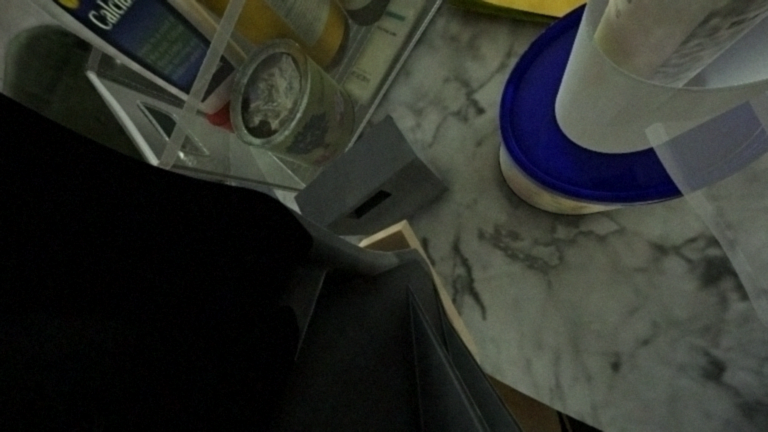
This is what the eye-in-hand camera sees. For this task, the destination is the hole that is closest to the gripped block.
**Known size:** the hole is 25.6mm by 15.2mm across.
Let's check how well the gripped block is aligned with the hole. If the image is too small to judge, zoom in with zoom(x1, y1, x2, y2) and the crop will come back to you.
zoom(270, 120, 430, 280)
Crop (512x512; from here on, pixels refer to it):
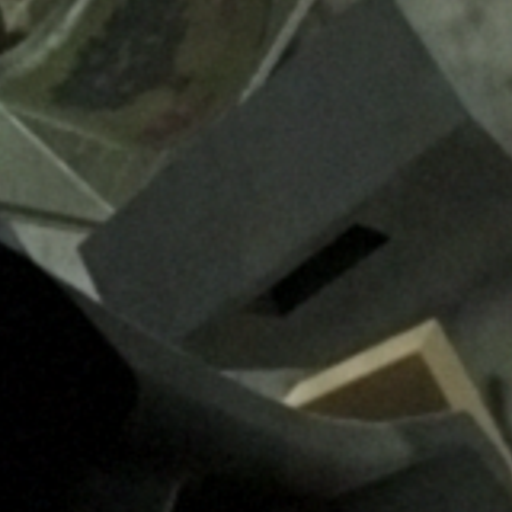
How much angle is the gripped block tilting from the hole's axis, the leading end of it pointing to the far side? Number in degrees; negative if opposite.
-23
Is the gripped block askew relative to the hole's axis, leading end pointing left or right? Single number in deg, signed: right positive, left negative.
-1
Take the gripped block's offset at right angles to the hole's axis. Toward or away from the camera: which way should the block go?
Away from the camera
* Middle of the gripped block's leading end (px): [351, 367]
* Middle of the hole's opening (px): [316, 274]
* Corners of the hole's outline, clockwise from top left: [235, 313], [355, 223], [392, 237], [283, 317]
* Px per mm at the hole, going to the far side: 2.0
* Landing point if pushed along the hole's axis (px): [286, 249]
